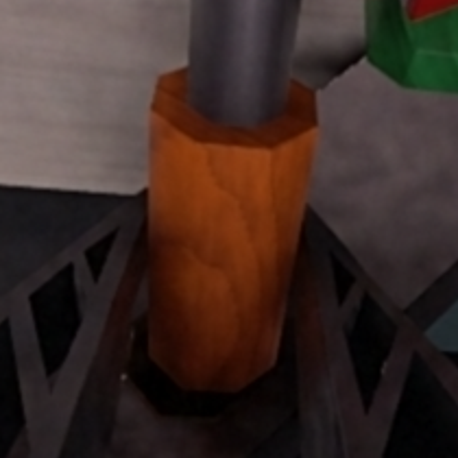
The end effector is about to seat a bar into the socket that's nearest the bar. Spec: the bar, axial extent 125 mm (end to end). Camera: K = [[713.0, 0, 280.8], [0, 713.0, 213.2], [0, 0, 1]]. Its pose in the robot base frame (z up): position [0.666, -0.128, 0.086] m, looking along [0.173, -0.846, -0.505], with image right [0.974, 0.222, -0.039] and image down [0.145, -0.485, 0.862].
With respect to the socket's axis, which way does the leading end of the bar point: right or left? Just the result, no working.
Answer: Left

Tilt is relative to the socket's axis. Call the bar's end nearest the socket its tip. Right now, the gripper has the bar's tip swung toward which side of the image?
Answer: Left

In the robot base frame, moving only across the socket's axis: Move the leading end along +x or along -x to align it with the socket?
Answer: -x

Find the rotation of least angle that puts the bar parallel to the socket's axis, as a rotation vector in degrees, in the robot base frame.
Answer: [19, 4, 5]

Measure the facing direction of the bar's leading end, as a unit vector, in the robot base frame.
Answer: [0.10, -0.94, 0.33]

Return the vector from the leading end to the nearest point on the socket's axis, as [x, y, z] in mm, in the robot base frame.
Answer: [-2.9, -0.6, 0.5]

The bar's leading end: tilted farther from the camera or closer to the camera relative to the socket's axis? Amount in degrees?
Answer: Closer, 18°
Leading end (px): (213, 341)
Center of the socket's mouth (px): (194, 353)
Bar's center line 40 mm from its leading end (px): (237, 89)
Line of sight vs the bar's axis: 39°
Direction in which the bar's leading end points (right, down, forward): [-0.12, 0.76, 0.64]
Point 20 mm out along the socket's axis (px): (181, 296)
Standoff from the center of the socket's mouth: 4.0 mm
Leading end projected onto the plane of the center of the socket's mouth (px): (215, 350)
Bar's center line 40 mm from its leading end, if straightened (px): (190, 185)
